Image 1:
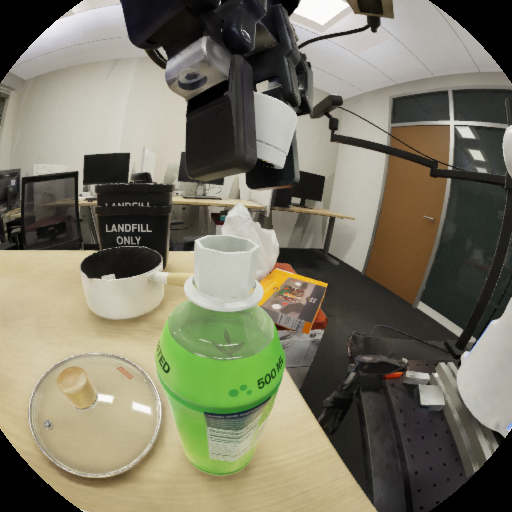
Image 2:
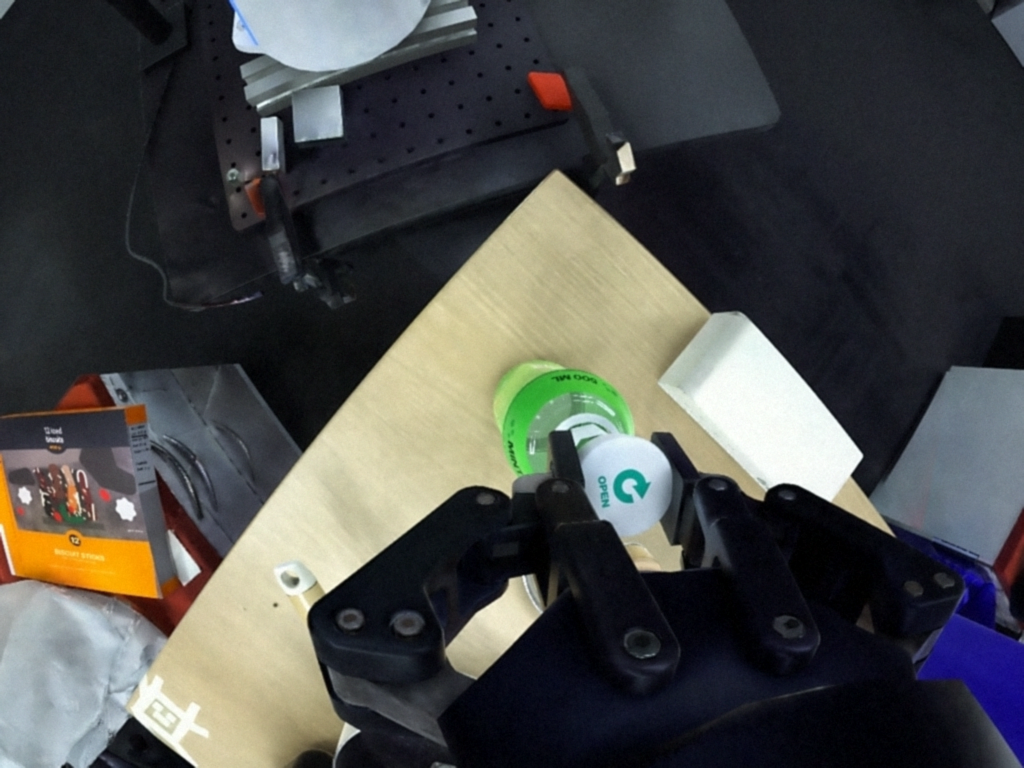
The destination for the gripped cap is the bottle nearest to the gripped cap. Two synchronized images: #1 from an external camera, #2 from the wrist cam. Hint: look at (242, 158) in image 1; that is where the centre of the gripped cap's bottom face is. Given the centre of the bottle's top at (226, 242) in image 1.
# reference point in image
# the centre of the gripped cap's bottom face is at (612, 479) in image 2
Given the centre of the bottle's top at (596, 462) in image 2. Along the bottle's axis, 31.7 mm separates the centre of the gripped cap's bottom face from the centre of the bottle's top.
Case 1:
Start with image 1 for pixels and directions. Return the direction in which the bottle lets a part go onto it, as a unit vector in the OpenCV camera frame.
[-0.12, 0.94, 0.32]
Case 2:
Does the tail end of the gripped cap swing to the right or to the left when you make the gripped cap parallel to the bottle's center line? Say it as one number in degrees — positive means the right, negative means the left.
-9.1
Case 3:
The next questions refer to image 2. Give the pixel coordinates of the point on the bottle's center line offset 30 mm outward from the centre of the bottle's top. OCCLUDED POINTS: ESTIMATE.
(616, 481)
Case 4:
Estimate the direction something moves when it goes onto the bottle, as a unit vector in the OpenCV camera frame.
[-0.06, -0.07, 1.00]
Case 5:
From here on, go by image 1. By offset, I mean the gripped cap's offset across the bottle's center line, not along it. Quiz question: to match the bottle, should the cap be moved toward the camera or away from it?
Toward it
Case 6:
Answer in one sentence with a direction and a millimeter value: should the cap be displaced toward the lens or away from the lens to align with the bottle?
It should be displaced 0.7 mm toward the lens.
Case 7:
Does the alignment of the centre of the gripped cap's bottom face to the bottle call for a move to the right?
no
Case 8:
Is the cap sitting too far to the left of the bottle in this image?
No
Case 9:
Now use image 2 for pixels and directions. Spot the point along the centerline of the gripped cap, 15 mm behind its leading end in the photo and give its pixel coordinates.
(622, 484)
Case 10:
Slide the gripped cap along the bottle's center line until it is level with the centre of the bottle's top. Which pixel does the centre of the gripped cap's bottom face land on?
(591, 458)
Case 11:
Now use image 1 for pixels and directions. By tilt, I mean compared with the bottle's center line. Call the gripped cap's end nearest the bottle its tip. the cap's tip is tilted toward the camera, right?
no
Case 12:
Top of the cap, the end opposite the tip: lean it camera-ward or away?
Away
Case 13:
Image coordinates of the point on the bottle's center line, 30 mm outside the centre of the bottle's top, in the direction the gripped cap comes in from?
(235, 161)
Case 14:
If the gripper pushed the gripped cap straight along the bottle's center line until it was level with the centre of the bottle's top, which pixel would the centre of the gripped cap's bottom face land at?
(232, 242)
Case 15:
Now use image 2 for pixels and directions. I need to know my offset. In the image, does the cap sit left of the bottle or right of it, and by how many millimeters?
Left of it, 1.9 mm
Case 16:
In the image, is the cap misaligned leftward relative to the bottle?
Yes
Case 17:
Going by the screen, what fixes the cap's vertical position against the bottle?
Bring it lower
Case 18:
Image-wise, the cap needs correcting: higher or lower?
Lower
